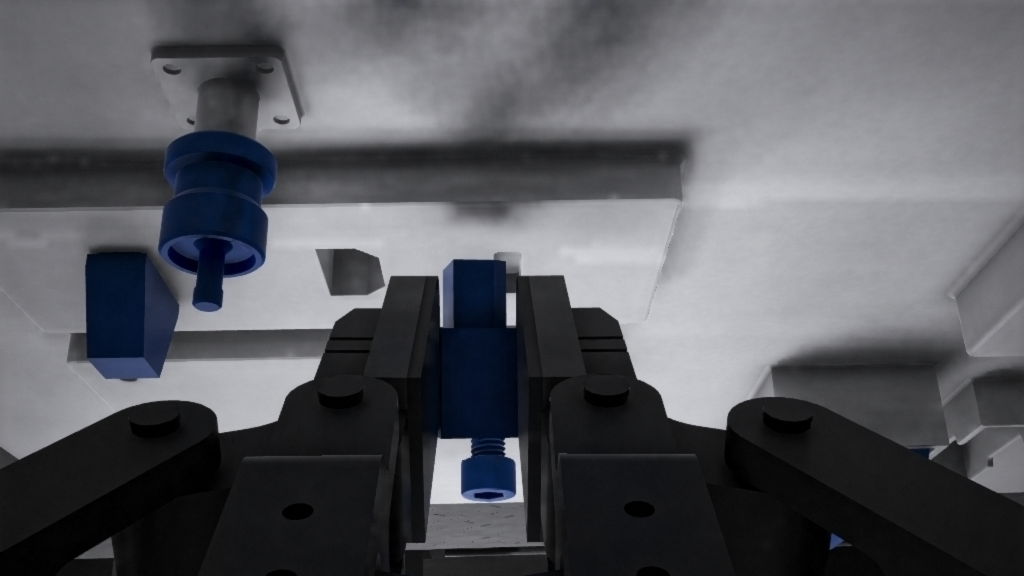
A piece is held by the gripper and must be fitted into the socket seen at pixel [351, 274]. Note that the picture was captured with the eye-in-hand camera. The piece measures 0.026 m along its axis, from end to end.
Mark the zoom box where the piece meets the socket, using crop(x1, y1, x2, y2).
crop(270, 80, 750, 560)
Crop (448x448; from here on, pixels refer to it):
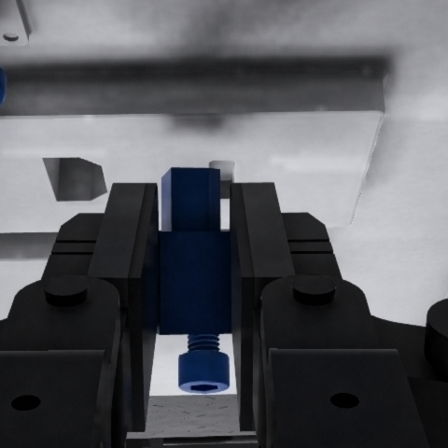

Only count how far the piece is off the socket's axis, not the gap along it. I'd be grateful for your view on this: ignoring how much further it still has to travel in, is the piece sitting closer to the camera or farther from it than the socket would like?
closer

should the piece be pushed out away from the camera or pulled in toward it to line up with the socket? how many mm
pushed out away from the camera, 23 mm

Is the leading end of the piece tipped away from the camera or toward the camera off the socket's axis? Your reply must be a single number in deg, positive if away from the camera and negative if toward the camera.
-20

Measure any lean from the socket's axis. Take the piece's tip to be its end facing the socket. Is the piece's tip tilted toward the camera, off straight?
Yes.

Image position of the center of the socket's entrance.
(76, 181)

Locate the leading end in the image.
(190, 173)

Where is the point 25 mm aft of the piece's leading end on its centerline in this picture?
(191, 326)

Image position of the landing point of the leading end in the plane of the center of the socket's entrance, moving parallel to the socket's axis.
(189, 125)

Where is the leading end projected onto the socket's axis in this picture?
(74, 225)
